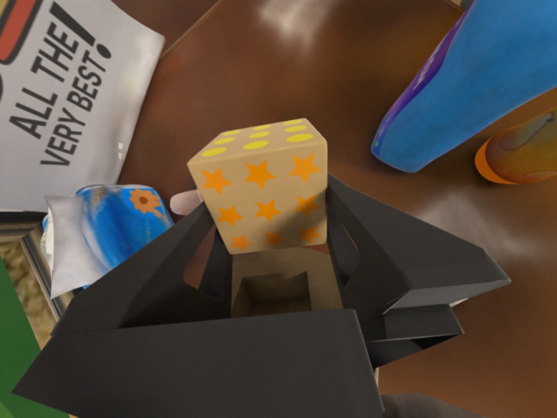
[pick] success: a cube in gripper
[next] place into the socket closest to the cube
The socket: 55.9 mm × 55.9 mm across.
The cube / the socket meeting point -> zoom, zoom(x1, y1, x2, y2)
zoom(90, 78, 430, 418)
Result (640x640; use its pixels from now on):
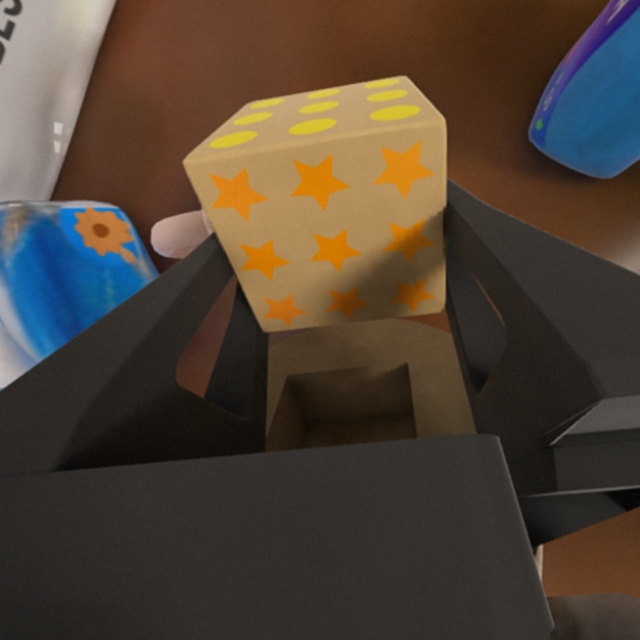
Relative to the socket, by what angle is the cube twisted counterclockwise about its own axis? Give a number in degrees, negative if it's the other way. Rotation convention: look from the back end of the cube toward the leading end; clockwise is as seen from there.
2
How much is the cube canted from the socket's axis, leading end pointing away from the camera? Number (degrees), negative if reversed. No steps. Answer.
13
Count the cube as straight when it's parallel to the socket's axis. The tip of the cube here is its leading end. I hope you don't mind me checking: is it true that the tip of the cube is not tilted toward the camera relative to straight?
Yes
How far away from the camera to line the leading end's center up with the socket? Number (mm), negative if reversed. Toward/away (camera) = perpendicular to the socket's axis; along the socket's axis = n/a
-14.9
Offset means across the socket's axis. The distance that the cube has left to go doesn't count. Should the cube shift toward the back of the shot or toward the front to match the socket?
Toward the front
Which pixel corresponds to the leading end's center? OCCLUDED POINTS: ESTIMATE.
(351, 266)
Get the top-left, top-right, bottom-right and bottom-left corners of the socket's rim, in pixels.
(287, 375), (407, 361), (425, 502), (241, 512)
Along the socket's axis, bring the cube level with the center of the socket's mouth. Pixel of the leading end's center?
(377, 380)
